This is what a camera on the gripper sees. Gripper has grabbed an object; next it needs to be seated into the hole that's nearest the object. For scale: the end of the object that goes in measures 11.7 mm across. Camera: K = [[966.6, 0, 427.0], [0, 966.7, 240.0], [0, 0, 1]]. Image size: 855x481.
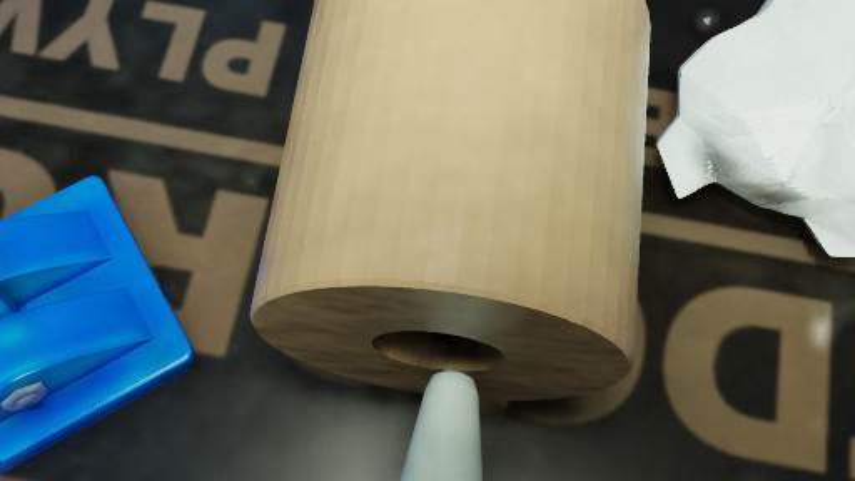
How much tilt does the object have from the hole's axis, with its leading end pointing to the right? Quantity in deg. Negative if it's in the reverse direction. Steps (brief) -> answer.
Leading end at (453,373)
10 mm back along its center line: (444,454)
If it were straight, that would be at (444,454)
The difference has a component of 0.9 px to the right
At about 8.37 px/mm, that's 0.9 / 8.37 = 0.1 mm
Its tail end leans asin(0.1 / 10) = 1° that way, so its leading end points to the left
Answer: -1
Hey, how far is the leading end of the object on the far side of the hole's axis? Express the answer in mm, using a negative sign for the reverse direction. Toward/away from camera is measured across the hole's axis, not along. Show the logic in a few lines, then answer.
Leading end at (453,373), hole at (438,352)
Gap along the axis ≈ 0.3 mm
Pushed straight in, it lands at (454,371)
Its miss has a component of 16.8 px further from the camera
Scale that way ≈ 2.18 px/mm
Offset = 16.8 / 2.18 = 7.7 mm
Answer: 7.7
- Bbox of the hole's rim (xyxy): [371, 331, 505, 371]
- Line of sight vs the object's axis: 75 degrees
